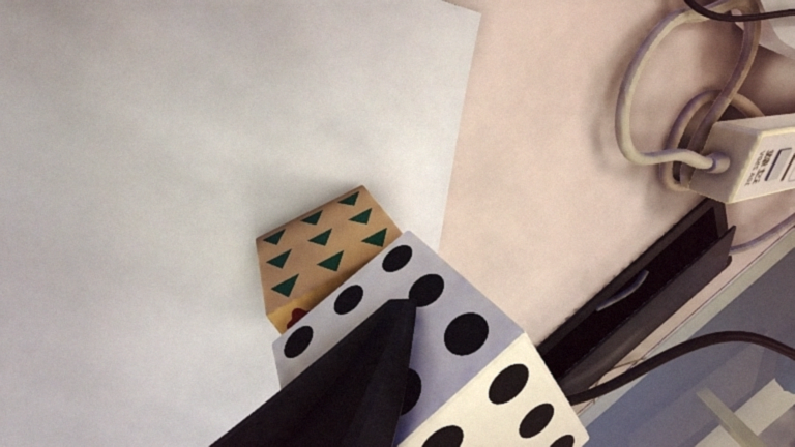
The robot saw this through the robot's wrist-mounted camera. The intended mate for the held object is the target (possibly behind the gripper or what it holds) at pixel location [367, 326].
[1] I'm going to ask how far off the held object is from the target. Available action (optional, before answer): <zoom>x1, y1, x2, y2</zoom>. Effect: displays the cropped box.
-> <zoom>130, 7, 570, 447</zoom>
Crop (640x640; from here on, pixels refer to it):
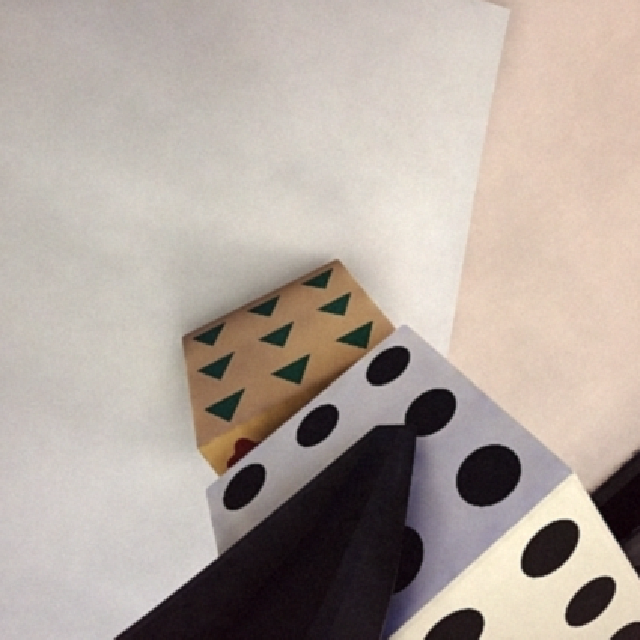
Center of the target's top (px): (344, 464)
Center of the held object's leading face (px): (371, 471)
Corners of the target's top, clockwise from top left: (195, 449), (405, 337), (459, 475), (293, 573)
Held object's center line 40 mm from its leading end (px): (451, 596)
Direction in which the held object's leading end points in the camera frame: [-0.40, -0.36, 0.84]
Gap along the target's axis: 13.6 mm
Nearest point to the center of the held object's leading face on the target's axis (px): (361, 499)
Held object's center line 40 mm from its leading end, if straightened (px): (443, 611)
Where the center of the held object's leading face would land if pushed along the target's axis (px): (354, 437)
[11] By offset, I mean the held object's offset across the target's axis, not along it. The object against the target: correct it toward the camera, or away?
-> away
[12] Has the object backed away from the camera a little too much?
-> No
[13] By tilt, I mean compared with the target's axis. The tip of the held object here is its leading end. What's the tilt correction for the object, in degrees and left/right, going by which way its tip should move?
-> 3° right
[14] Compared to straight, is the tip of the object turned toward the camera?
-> No
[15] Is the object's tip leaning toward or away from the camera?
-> It's leaning away from the camera.
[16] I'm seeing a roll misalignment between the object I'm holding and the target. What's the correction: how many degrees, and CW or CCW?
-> 12° CW
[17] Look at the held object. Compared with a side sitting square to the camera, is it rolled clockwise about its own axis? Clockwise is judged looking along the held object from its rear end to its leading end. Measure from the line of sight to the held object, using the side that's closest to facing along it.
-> No
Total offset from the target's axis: 9.1 mm
